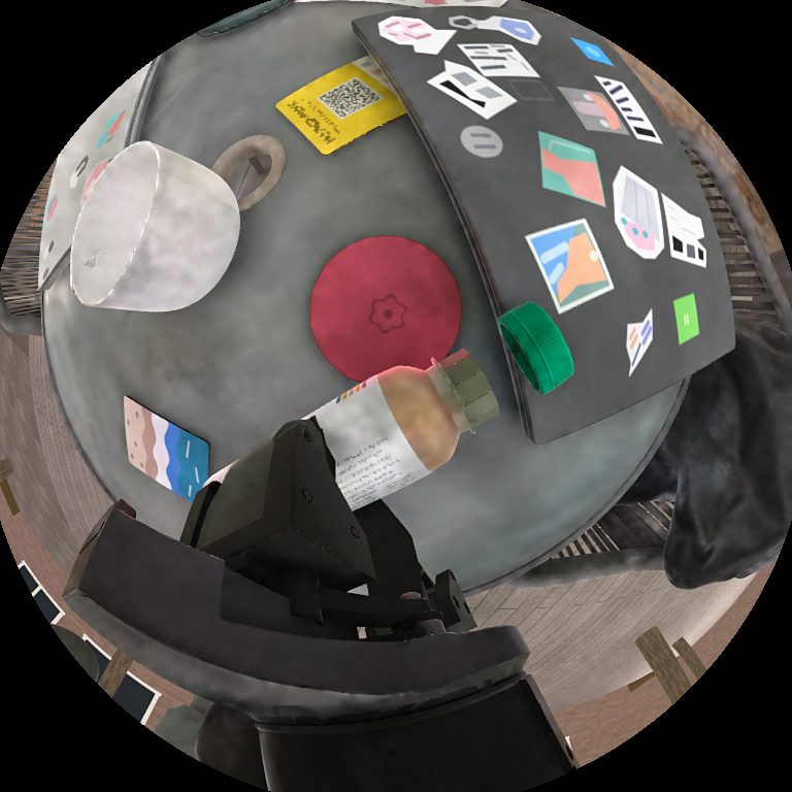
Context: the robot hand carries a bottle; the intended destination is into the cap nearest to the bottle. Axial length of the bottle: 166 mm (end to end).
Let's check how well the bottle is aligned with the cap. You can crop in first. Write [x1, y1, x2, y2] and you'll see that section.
[290, 240, 560, 510]
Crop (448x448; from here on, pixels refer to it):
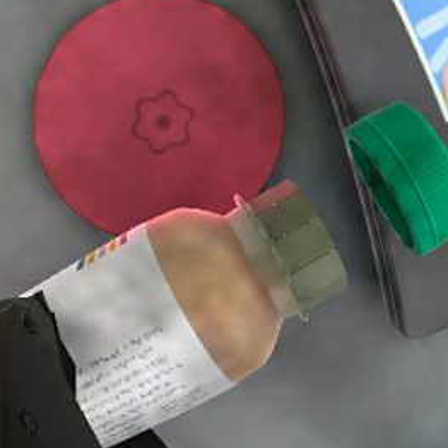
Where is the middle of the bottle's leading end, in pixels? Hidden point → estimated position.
[315, 233]
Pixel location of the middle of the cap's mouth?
[381, 193]
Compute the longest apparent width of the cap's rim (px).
125
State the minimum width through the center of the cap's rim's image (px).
18
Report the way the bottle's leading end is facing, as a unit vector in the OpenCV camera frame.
[0.86, -0.49, -0.12]
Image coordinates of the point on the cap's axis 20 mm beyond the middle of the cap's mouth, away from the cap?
[320, 230]
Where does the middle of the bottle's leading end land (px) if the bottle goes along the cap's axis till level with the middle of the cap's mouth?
[380, 194]
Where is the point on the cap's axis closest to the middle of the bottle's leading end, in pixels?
[315, 232]
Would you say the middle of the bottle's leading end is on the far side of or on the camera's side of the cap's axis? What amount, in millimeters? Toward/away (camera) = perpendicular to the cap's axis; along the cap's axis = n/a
Hard to tell from this view: probably between 3.0 mm to the camera's side and 12.0 mm to the far side. A closer look or another angle would help.
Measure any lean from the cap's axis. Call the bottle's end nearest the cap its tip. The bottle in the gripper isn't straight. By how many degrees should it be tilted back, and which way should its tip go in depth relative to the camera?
10.2°, tip toward the camera
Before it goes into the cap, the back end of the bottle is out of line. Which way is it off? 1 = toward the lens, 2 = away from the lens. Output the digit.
1
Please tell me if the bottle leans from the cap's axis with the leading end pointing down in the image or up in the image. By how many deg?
0.2° down
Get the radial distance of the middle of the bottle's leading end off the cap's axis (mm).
3.7
